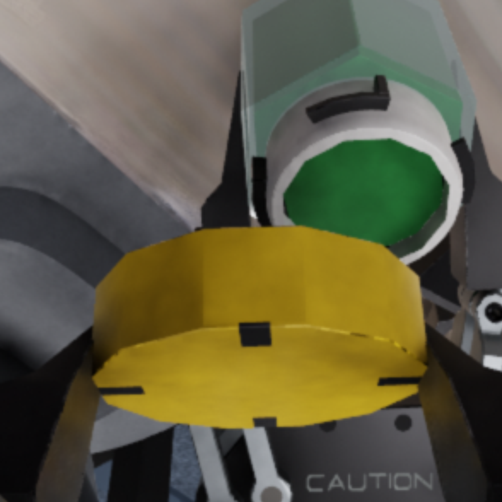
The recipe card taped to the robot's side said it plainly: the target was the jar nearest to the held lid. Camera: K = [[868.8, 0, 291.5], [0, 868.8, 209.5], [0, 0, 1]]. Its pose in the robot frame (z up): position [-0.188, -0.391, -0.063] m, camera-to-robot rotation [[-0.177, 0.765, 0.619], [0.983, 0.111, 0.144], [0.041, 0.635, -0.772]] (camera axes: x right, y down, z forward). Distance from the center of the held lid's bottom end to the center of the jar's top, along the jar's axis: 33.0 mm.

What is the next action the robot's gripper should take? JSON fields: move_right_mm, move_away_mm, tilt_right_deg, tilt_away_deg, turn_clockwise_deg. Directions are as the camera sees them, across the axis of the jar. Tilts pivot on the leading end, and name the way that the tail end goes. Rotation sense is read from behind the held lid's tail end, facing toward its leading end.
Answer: {"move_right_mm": 24.4, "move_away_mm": 7.0, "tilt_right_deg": 2, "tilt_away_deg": -22, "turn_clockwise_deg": 0}

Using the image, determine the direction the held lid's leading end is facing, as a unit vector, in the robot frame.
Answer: [-0.37, -0.06, -0.93]

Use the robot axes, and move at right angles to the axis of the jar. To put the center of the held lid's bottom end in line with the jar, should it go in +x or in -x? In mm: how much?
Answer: 0 mm

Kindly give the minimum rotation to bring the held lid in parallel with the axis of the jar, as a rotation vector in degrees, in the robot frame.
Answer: [4, -22, 0]
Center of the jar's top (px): (366, 207)
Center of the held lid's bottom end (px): (259, 297)
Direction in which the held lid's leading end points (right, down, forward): [-0.04, -0.88, 0.48]
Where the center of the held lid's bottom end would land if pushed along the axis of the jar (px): (257, 193)
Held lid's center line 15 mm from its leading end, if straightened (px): (260, 355)
